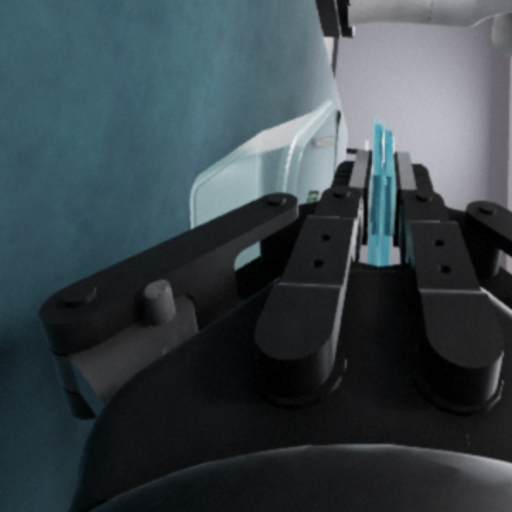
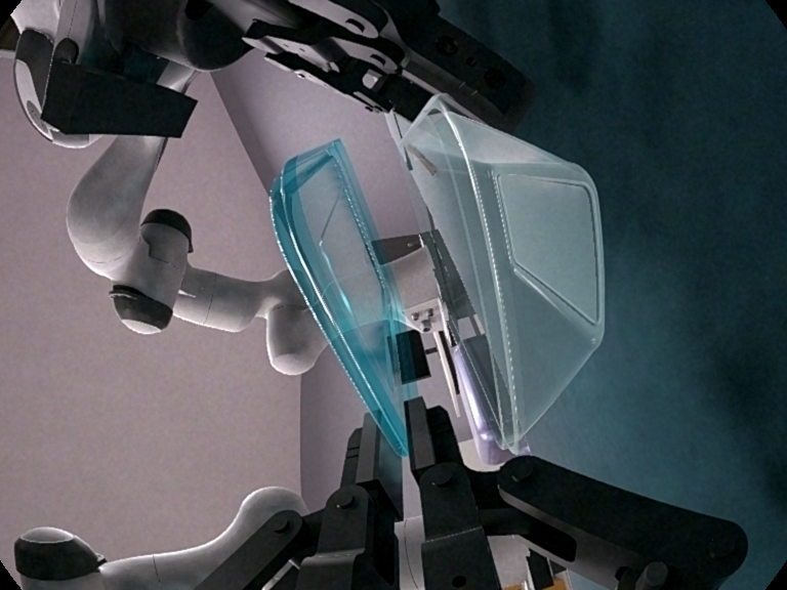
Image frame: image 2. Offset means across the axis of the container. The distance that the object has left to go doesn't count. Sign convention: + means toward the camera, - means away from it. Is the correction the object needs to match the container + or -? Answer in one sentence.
The correction is +.

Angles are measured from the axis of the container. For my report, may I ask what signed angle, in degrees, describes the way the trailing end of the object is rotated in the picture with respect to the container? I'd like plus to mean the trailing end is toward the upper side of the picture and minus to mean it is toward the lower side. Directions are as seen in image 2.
-2°

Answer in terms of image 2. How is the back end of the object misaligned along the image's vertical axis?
Tilted down

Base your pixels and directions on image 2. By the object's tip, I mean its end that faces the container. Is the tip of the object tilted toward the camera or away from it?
toward

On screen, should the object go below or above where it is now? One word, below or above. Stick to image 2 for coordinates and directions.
below
